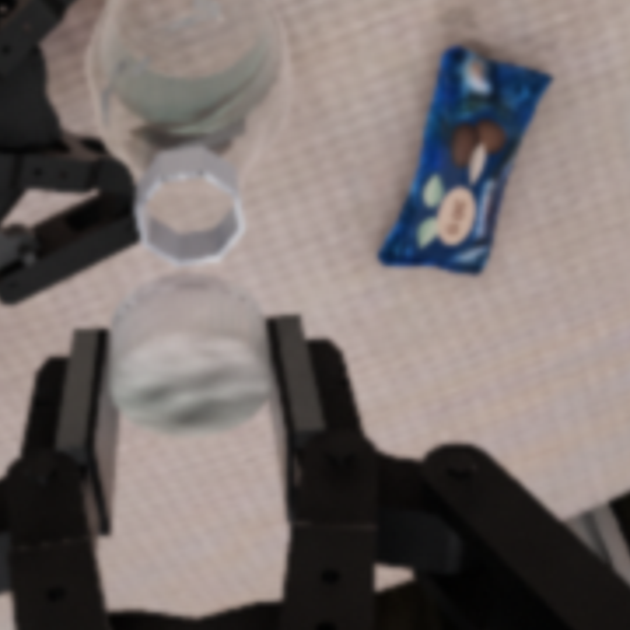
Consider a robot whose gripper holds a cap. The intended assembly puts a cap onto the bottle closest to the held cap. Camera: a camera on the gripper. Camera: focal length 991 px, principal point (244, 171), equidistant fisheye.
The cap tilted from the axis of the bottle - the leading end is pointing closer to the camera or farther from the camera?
closer
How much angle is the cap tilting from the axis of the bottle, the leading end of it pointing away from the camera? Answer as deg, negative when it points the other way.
-12
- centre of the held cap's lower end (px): (188, 327)
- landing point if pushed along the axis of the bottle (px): (188, 235)
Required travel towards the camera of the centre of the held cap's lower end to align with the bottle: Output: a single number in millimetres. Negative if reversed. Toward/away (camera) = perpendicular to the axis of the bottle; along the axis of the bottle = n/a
4.2
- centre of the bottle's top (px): (189, 220)
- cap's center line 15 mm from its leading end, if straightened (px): (188, 373)
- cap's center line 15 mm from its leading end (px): (190, 385)
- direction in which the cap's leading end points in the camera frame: [-0.07, -0.63, 0.77]
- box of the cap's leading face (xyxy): [111, 273, 265, 376]
